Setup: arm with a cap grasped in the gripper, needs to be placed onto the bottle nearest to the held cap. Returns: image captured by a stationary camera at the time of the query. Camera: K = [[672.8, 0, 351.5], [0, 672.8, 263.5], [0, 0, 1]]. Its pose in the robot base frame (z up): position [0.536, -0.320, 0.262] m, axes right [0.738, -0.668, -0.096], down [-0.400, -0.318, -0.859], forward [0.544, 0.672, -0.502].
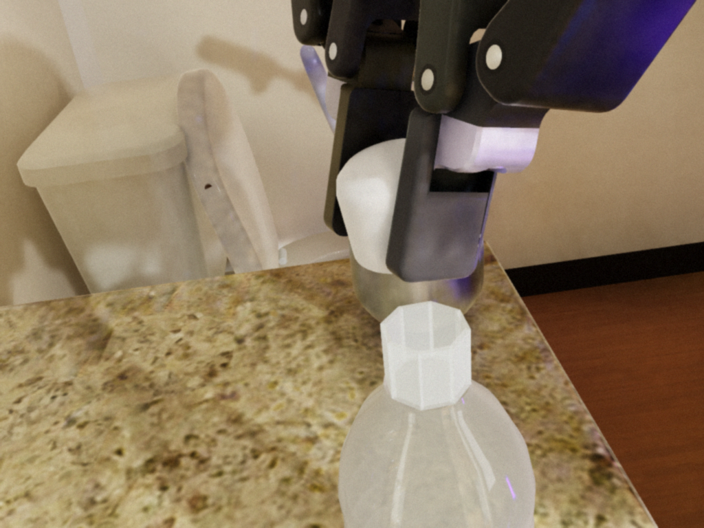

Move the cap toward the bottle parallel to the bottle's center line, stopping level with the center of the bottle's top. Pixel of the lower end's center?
[413, 311]

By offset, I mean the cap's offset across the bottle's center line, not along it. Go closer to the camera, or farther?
Closer.

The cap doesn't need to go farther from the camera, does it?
No, it doesn't.

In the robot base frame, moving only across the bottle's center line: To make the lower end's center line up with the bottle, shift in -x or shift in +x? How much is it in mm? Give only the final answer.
-x, 3.1 mm

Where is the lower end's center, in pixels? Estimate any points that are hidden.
[408, 240]

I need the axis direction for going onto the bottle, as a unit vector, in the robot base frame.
[0.00, 0.00, -1.00]

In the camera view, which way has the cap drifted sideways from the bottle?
To the left

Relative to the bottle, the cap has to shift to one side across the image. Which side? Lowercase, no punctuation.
right

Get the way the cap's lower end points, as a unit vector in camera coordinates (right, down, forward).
[0.25, 0.81, 0.54]

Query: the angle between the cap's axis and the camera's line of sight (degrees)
58 deg

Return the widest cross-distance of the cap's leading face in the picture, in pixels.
114 px

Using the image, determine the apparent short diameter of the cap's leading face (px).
61 px

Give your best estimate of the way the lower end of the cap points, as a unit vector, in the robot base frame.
[0.15, -0.06, -0.99]

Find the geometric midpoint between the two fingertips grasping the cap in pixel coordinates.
[396, 250]

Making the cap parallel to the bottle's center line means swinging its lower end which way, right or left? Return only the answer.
left

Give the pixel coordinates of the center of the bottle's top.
[424, 326]

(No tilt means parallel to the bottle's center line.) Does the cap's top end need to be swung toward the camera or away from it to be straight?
The top end needs to be swung away from the camera.

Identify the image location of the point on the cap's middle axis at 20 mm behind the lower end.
[391, 170]

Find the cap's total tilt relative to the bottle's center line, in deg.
10 deg
